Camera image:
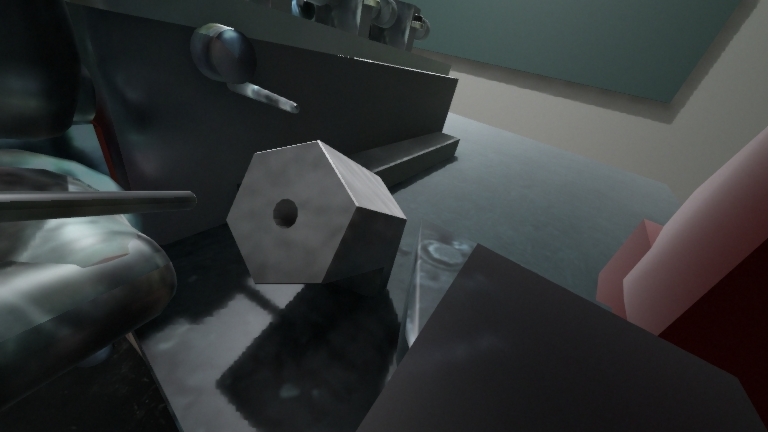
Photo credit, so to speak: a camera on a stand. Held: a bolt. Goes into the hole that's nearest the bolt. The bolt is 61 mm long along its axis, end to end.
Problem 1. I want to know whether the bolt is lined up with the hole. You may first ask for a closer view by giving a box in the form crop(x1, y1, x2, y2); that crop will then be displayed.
crop(0, 0, 410, 410)
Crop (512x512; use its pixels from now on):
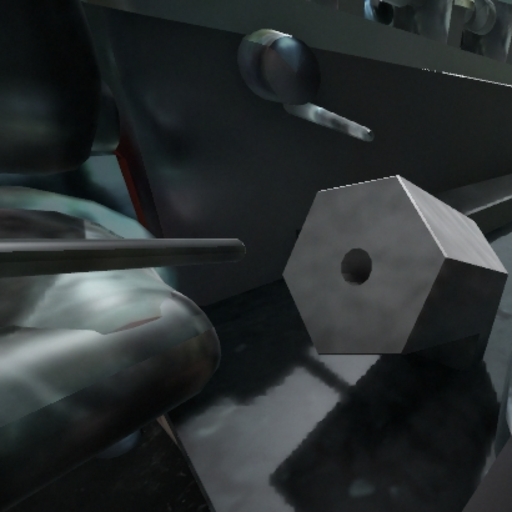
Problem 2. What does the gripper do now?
Tilt the bolt's rear end 9 degrees up in the image and 4 degrees away from the camera, pivoting on its leading end. Move the bolt 11.2 mm towards the camera. Then slide it straight in.
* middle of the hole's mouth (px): (356, 266)
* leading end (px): (238, 250)
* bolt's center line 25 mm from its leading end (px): (33, 257)
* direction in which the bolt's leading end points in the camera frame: [0.28, -0.09, 0.95]
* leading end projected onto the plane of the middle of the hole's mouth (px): (318, 260)
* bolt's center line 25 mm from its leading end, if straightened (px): (26, 221)
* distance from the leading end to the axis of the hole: 11.2 mm
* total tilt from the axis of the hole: 10 degrees
